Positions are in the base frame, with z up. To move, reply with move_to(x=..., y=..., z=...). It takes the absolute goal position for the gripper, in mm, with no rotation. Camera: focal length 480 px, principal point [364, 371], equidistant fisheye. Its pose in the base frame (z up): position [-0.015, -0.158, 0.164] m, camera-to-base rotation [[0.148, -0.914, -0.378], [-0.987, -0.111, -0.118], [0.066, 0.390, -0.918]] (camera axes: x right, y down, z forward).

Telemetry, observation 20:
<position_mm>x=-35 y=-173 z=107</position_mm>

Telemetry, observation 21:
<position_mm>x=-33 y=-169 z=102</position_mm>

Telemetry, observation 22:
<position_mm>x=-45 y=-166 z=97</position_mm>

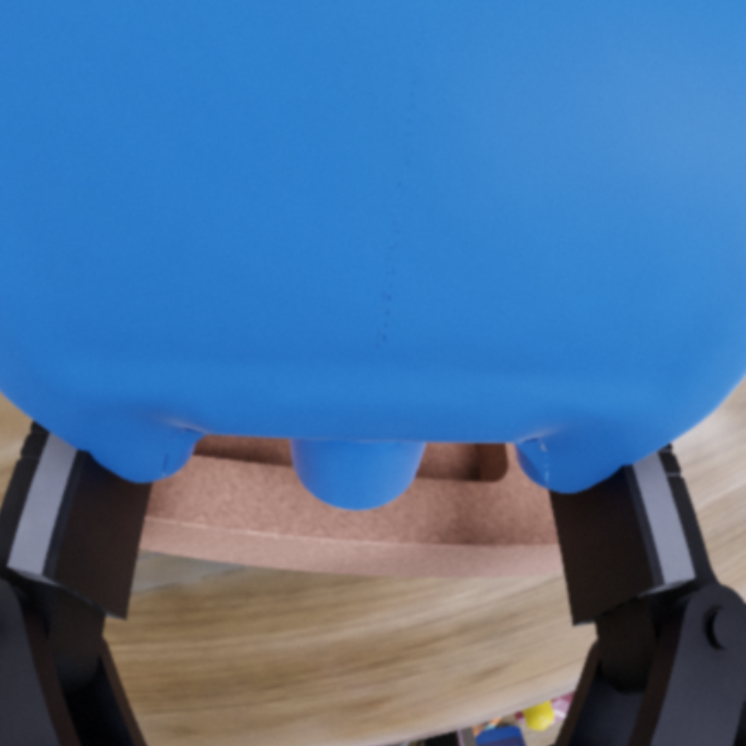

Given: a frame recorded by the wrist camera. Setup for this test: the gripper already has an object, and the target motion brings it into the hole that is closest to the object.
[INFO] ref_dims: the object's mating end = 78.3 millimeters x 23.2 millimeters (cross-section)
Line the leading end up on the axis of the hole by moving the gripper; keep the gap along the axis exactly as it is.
move_to(x=-33, y=-168, z=74)
